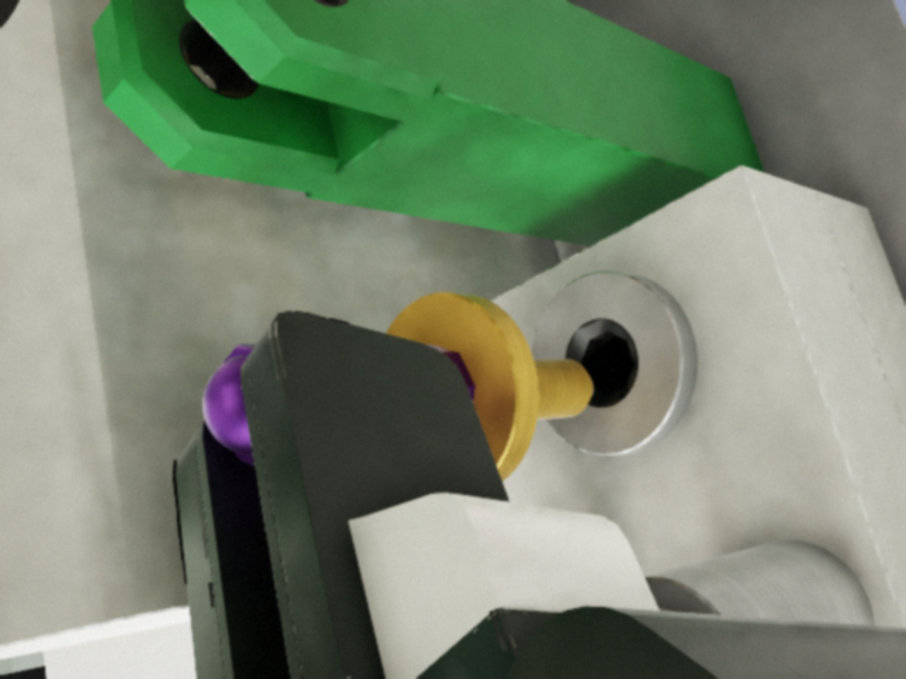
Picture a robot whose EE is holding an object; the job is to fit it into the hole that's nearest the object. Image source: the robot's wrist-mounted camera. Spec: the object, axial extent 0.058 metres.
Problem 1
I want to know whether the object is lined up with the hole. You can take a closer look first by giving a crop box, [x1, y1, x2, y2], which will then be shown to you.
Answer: [420, 260, 670, 510]
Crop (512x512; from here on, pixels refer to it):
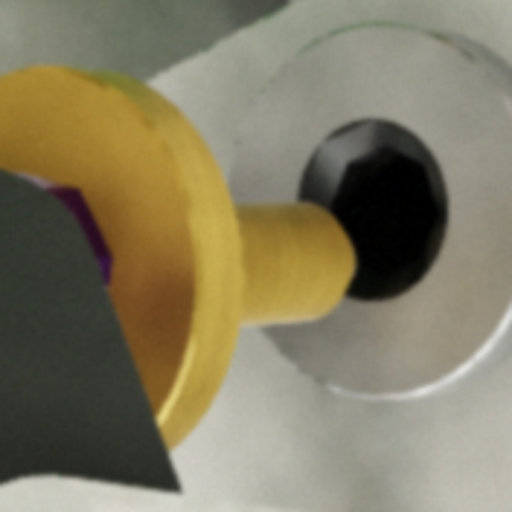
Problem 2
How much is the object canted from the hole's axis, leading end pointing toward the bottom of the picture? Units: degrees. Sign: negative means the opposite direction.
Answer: -1
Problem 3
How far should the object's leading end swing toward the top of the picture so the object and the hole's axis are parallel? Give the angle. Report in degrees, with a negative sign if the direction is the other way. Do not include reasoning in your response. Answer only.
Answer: -1
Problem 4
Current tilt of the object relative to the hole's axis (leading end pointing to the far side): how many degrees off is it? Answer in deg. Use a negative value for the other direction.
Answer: 1
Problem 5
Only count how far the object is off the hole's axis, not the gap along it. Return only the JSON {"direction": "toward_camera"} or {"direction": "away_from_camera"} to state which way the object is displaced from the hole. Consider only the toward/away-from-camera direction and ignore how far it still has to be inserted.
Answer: {"direction": "away_from_camera"}
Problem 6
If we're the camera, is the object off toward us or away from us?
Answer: away from us
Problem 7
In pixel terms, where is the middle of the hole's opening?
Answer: [370, 209]
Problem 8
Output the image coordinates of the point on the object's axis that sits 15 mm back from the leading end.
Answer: [184, 267]
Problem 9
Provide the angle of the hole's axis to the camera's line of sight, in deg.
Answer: 36°
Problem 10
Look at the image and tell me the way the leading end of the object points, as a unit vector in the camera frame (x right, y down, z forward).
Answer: [0.69, 0.01, 0.72]
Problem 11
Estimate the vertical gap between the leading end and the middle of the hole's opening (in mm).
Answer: 3 mm
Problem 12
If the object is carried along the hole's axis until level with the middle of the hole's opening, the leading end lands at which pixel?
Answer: [357, 259]
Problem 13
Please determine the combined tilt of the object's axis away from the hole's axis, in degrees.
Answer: 2°
